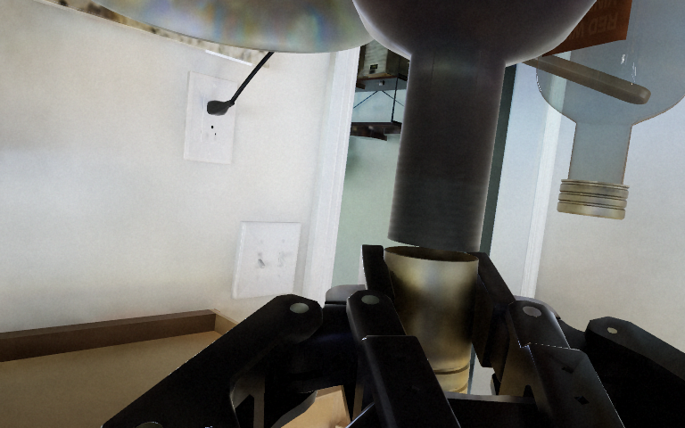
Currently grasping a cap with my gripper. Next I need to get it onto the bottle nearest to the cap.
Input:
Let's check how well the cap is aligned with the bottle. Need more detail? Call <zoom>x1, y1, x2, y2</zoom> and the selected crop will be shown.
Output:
<zoom>350, 190, 520, 360</zoom>
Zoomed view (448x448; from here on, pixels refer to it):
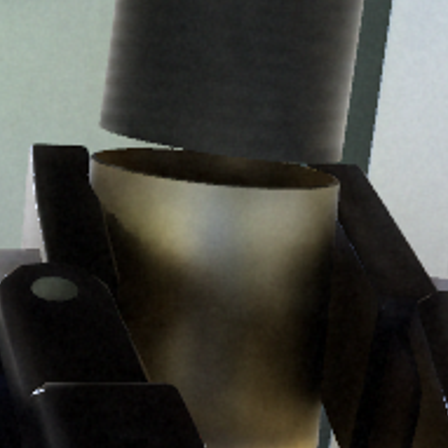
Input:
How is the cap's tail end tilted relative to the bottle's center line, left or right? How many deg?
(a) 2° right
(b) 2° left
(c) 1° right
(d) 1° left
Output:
a
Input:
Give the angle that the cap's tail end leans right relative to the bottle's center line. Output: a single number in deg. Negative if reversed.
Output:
2
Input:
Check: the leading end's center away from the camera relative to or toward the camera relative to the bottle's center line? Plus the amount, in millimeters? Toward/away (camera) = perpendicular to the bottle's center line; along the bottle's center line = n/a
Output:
Unclear from this view: somewhere between 6.0 mm toward and 6.0 mm away. A closer look or another angle would help.
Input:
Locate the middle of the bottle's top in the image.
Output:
[218, 141]
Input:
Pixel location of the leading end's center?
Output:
[213, 165]
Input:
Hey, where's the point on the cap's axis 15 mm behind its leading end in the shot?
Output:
[202, 286]
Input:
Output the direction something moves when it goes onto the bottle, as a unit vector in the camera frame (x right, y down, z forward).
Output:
[0.12, -0.99, -0.07]
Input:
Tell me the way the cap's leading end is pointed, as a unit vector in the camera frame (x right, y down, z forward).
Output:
[0.08, -0.99, -0.06]
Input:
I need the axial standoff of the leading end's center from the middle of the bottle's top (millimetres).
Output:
3.3 mm
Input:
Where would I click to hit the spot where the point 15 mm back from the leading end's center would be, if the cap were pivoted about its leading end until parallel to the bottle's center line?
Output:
[197, 285]
